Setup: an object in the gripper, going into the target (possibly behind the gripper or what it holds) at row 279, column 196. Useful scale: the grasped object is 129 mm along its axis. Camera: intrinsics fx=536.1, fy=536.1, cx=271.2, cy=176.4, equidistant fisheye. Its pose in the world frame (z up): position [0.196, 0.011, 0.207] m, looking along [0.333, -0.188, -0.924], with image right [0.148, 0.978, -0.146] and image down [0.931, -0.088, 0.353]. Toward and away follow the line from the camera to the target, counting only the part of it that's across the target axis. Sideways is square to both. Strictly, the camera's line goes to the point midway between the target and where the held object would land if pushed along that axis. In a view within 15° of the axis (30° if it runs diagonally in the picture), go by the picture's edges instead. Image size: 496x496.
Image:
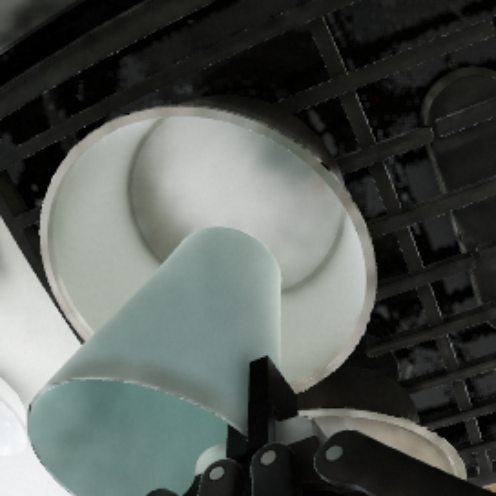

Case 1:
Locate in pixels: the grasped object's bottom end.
[227, 272]

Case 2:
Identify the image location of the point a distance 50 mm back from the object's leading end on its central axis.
[202, 331]

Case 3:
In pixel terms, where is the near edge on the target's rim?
[262, 134]

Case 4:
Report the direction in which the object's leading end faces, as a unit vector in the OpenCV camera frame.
[0.14, -0.37, 0.92]

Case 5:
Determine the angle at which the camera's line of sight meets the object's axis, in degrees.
34°

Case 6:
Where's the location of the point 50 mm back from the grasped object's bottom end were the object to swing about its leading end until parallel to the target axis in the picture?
[202, 330]

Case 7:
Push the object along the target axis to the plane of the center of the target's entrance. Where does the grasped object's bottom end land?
[228, 269]

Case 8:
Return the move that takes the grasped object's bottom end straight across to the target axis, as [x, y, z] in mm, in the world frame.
[5.5, -19.0, 0.0]

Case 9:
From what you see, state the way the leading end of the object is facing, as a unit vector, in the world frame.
[-0.01, 0.00, -1.00]

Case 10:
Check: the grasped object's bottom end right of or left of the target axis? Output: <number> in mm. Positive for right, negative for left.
13

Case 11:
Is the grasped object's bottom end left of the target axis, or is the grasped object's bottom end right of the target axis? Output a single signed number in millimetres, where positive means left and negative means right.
-13

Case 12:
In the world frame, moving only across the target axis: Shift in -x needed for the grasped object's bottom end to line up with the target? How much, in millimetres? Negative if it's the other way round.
-6

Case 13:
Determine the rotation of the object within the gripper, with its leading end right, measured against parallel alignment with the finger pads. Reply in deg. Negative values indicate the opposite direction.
8

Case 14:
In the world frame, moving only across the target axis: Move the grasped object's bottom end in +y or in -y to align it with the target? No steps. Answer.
-y

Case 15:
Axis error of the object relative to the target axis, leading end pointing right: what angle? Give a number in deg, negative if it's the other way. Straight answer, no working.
-1

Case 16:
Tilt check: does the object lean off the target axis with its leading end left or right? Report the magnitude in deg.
left, 1°

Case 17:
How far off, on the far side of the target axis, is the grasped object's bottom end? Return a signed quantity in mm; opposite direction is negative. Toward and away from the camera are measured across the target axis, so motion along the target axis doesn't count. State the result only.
-15
